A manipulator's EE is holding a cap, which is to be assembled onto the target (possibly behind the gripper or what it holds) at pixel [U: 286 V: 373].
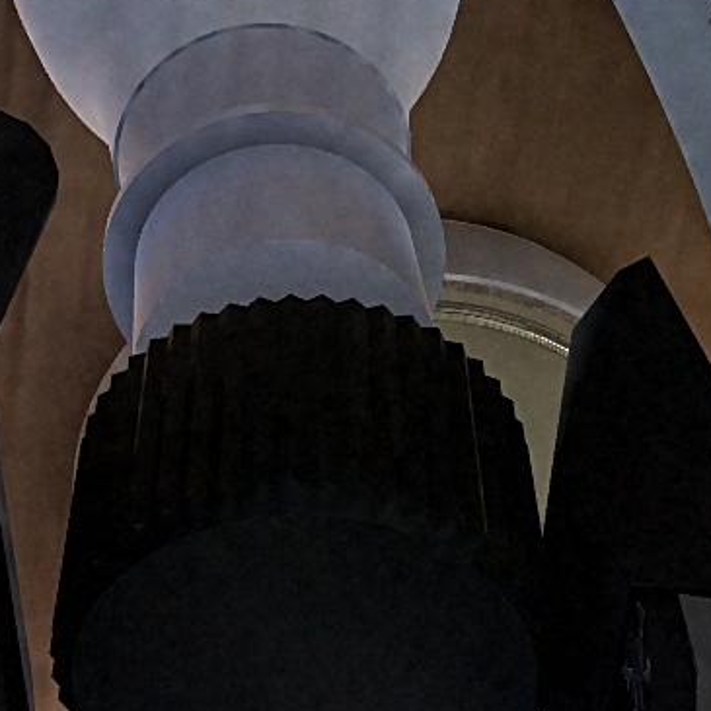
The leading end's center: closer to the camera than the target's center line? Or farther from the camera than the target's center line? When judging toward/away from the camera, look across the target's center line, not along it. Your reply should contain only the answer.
Closer
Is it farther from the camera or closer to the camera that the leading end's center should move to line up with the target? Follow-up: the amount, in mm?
Farther, 8.0 mm
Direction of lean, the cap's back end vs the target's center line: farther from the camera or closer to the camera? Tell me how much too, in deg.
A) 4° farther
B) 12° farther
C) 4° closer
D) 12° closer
A
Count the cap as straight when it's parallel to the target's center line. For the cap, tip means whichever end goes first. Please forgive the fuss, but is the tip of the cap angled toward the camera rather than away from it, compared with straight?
Yes
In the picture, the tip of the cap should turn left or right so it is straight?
left
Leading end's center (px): (303, 475)
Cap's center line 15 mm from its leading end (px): (303, 633)
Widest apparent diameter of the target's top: 308 px
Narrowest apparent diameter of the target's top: 257 px
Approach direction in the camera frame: [-0.04, -0.49, 0.87]
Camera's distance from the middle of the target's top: 15.2 cm
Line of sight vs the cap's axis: 41°
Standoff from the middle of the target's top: 25.2 mm
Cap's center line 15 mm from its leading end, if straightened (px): (320, 618)
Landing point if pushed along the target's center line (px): (281, 292)
